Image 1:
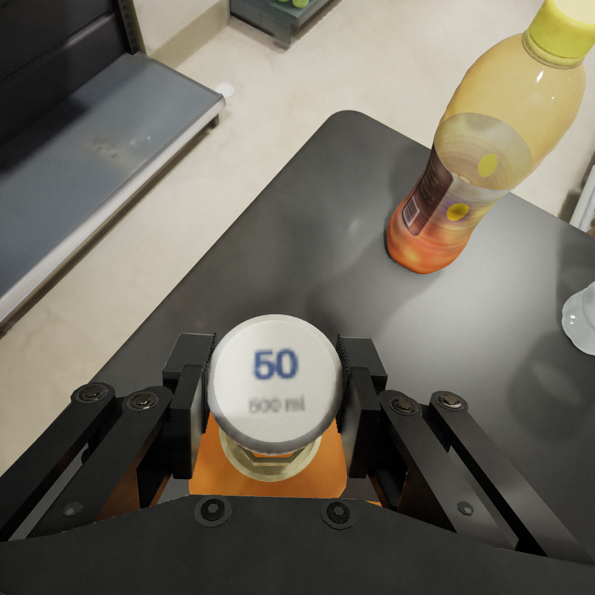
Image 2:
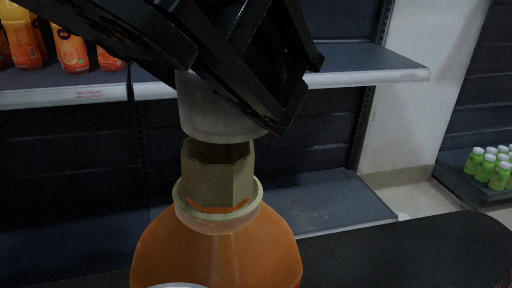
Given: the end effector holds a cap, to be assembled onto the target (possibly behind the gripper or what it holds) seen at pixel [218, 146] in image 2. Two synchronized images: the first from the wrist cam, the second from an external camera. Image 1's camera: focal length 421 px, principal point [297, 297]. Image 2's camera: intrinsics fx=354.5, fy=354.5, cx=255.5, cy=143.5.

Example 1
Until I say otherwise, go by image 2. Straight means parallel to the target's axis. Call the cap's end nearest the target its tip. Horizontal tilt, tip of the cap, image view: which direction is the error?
Right

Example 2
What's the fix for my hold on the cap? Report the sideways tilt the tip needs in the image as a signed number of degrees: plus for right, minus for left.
-3°

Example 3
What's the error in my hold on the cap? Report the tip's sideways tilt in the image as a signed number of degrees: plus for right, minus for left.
3°

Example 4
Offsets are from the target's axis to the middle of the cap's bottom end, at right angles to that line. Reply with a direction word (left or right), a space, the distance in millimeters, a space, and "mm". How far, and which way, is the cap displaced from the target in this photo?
right 3 mm

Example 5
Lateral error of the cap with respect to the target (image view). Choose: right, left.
Right

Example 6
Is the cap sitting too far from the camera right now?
Yes
